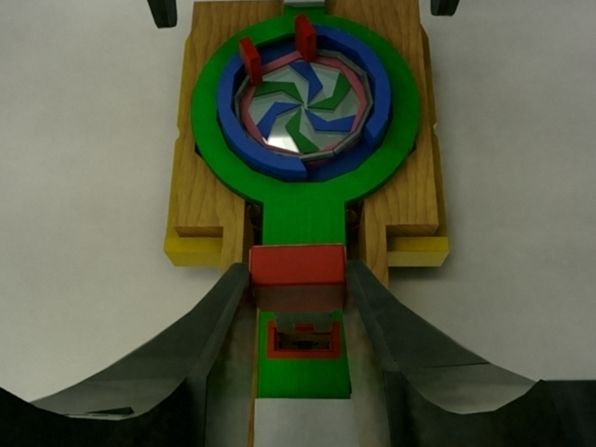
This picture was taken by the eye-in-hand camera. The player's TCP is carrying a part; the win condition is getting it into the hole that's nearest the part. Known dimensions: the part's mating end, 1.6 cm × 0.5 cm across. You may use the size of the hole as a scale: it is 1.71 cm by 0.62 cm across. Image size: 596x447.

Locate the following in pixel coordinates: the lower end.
(304, 326)
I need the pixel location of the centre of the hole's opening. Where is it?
(303, 339)
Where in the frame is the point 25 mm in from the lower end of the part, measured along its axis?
(301, 301)
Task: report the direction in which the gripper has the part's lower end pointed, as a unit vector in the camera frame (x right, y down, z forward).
[0.06, 0.45, 0.89]
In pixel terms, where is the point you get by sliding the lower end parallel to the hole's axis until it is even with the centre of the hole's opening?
(305, 331)
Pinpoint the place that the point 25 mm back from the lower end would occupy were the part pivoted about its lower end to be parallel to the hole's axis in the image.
(302, 307)
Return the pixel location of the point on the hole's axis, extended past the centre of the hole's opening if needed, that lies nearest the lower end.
(303, 334)
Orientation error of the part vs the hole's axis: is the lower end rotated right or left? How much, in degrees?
1 degree right
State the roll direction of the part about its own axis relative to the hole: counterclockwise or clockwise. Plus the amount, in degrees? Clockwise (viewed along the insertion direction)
1 degree counterclockwise
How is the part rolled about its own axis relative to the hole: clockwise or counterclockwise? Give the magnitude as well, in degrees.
1 degree counterclockwise
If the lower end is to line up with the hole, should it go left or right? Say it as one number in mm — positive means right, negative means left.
-1
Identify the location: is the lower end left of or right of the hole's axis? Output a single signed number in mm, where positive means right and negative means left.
1
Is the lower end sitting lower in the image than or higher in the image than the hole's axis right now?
higher
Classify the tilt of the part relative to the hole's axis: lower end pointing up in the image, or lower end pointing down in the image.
down
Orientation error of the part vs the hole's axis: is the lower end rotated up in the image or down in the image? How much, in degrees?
4 degrees down
